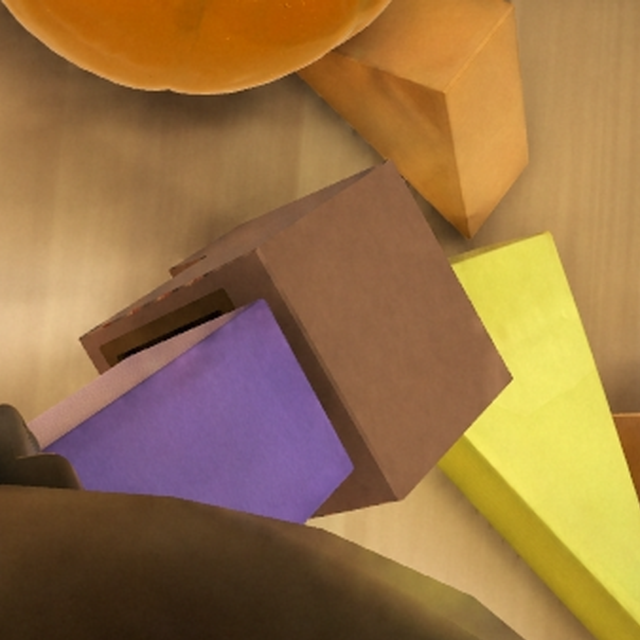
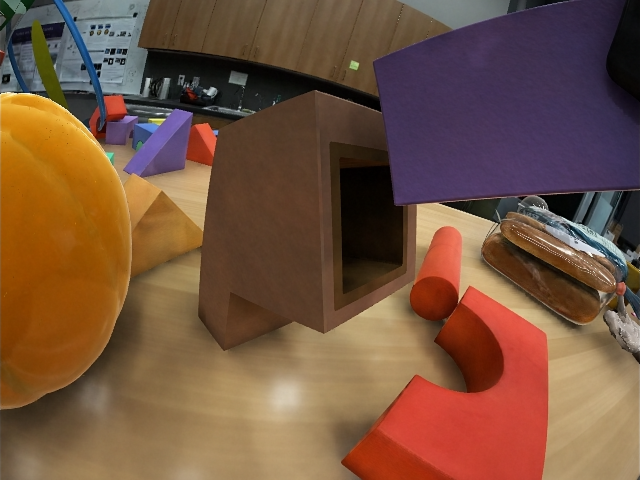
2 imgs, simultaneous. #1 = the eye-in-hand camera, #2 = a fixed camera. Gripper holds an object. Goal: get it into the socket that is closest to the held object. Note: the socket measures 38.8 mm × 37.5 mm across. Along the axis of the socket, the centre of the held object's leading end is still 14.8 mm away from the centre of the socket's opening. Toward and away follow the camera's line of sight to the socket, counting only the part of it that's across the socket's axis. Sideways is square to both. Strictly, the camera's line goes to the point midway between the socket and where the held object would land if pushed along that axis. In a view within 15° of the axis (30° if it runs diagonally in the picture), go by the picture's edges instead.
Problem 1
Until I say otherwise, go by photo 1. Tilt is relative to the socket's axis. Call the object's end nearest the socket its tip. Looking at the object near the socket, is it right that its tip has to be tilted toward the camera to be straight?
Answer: Yes

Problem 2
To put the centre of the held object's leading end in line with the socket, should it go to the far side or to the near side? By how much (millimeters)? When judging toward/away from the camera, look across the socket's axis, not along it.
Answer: Far side, 24.6 mm

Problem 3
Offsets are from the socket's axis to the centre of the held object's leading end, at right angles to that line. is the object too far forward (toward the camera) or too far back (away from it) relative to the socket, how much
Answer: too far forward, 24.6 mm

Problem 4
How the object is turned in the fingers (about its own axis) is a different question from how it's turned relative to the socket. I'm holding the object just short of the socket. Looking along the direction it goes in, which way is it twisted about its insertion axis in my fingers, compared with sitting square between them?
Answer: Counterclockwise

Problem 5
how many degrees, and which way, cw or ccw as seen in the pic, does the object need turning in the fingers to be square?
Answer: 2° cw
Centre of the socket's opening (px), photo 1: [207, 406]
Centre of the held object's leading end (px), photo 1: [237, 409]
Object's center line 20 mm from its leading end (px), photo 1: [181, 456]
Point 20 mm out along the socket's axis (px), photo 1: [149, 452]
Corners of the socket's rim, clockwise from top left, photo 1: [115, 356], [220, 308], [309, 462], [196, 492]
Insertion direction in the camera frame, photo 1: [0.62, -0.44, 0.65]
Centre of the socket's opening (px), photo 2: [377, 221]
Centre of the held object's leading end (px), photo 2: [415, 139]
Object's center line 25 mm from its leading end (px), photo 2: [499, 122]
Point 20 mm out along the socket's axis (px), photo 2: [435, 225]
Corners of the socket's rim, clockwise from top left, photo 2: [338, 157], [402, 164], [402, 265], [342, 294]
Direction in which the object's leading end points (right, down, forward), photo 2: [-0.70, 0.02, 0.71]
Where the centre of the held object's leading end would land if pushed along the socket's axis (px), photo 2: [373, 143]
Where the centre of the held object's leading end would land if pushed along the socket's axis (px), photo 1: [279, 374]

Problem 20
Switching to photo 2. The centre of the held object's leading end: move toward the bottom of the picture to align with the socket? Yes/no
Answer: Yes
